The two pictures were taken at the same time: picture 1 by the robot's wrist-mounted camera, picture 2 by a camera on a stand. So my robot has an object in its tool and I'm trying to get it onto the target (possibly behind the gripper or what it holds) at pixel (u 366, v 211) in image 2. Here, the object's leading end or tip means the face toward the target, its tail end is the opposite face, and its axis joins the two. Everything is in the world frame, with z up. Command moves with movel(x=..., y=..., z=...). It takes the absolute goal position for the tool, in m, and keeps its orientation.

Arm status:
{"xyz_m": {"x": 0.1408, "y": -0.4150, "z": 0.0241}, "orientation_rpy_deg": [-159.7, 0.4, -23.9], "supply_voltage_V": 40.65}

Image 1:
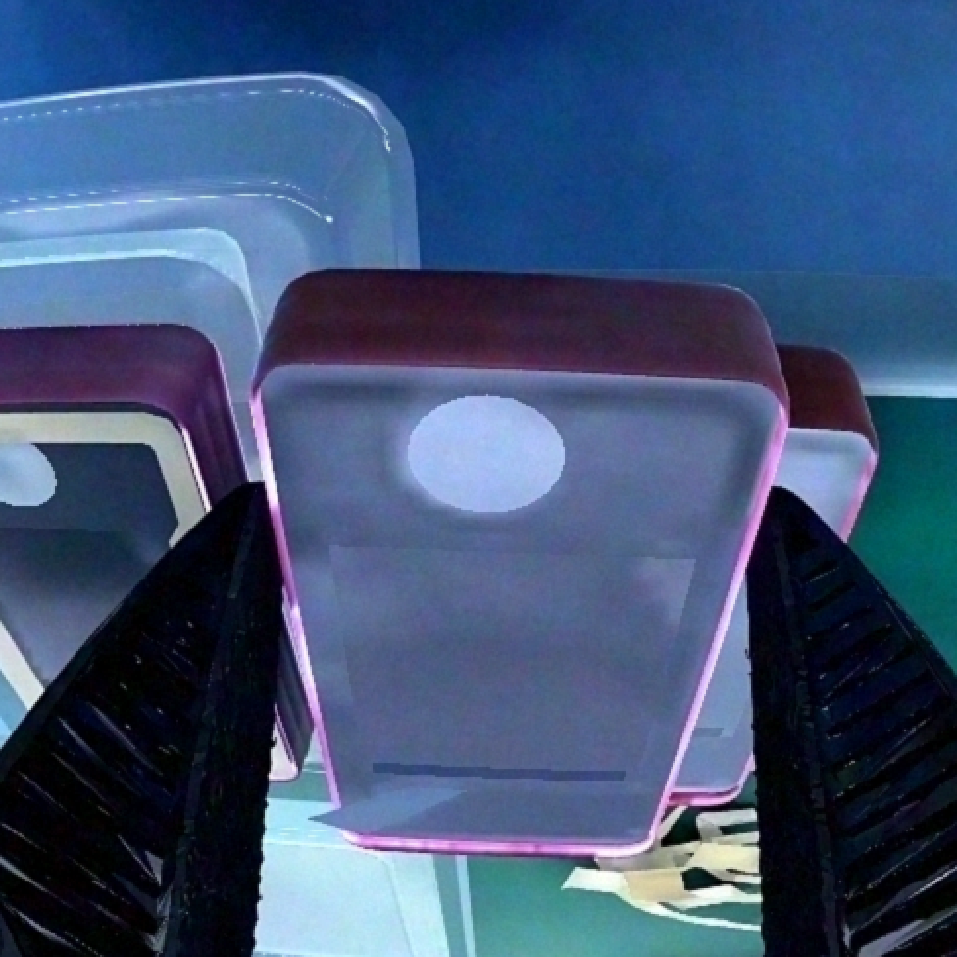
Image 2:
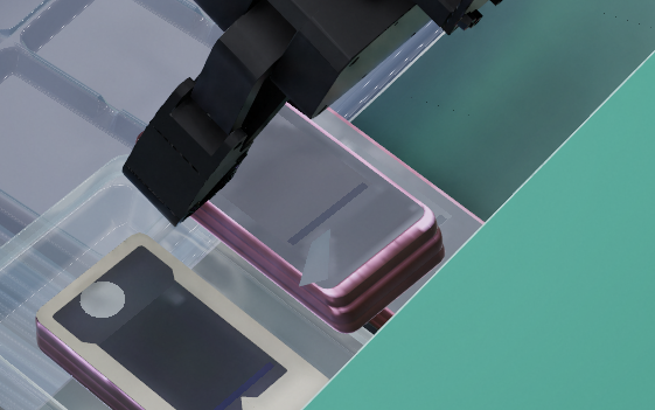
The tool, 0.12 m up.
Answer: movel(x=0.1408, y=-0.4150, z=0.1441)
